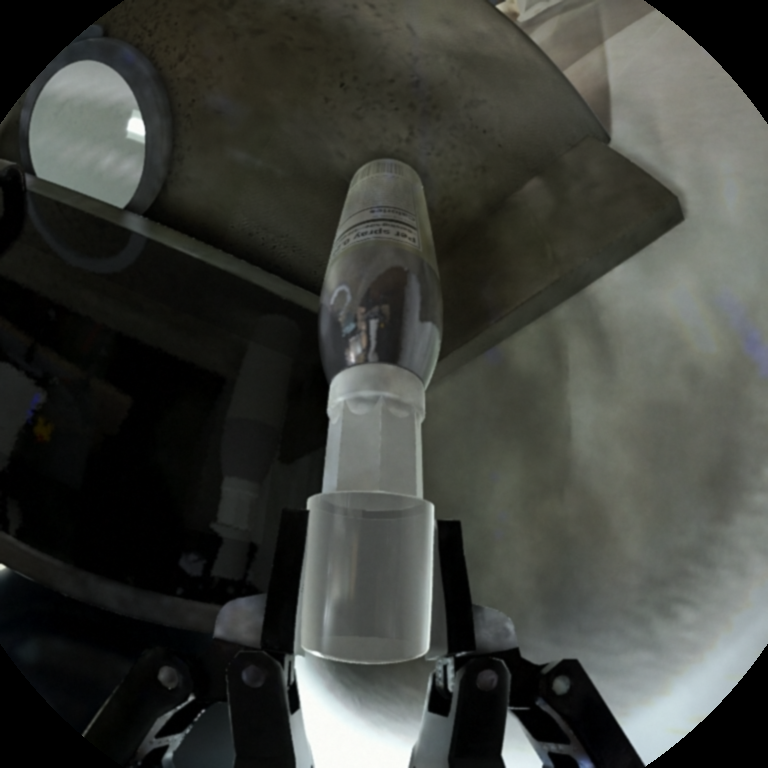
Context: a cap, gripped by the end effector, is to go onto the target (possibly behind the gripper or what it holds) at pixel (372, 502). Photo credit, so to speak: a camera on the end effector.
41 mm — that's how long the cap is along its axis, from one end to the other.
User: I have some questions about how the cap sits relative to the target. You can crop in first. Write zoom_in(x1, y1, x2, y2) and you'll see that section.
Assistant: zoom_in(270, 450, 520, 700)
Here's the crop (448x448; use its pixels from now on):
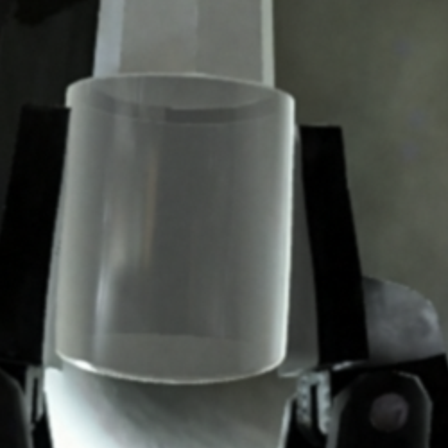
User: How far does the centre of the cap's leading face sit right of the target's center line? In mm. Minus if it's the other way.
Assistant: -1
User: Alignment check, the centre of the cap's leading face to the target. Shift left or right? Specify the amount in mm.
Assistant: 1 mm right
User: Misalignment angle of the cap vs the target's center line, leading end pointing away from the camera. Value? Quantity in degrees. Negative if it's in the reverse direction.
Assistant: 2
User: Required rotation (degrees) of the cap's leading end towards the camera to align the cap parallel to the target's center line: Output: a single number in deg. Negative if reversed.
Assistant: 2
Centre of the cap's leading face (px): (180, 103)
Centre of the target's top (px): (183, 93)
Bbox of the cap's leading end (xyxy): [67, 73, 293, 124]
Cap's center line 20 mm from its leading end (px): (174, 227)
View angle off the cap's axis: 77 degrees
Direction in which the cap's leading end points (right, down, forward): [0.03, -0.82, 0.58]
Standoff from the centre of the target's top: 2 mm
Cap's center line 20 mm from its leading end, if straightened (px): (175, 227)
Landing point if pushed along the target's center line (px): (180, 89)
